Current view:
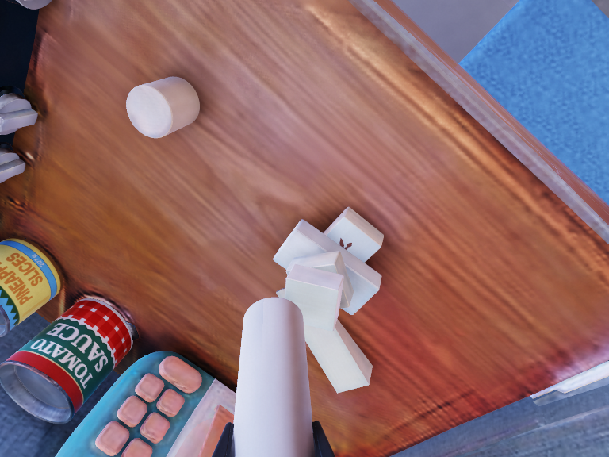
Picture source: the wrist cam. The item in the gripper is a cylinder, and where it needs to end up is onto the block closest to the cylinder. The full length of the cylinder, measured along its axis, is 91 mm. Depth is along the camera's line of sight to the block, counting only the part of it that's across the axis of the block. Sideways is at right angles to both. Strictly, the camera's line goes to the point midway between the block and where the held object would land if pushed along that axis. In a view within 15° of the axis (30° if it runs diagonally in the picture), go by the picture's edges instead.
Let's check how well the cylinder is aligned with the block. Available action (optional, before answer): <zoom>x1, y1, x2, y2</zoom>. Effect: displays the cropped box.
<zoom>100, 177, 380, 457</zoom>
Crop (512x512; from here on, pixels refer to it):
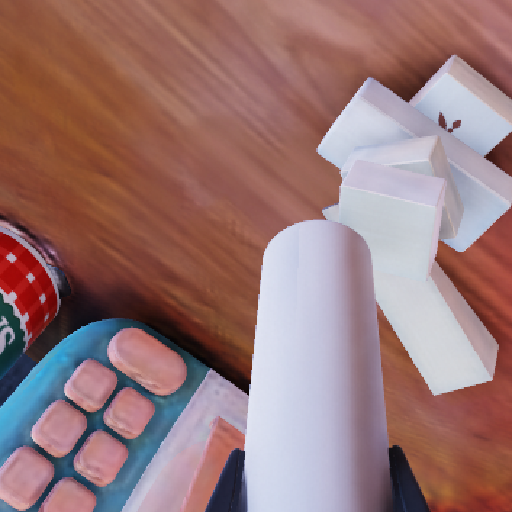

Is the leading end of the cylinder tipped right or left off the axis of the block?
Left

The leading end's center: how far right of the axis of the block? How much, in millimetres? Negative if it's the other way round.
-14.1

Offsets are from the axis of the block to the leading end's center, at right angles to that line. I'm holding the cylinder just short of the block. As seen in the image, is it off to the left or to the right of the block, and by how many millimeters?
To the left, 14.1 mm
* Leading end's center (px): (317, 261)
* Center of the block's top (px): (384, 235)
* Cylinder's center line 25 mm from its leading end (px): (318, 330)
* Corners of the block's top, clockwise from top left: (339, 184), (437, 207), (426, 284), (335, 261)
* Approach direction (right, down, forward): [0.28, -0.47, 0.84]
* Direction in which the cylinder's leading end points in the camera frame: [-0.08, -0.49, 0.87]
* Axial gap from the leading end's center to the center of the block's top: 19.5 mm
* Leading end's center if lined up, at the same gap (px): (365, 280)
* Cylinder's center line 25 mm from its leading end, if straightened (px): (283, 326)
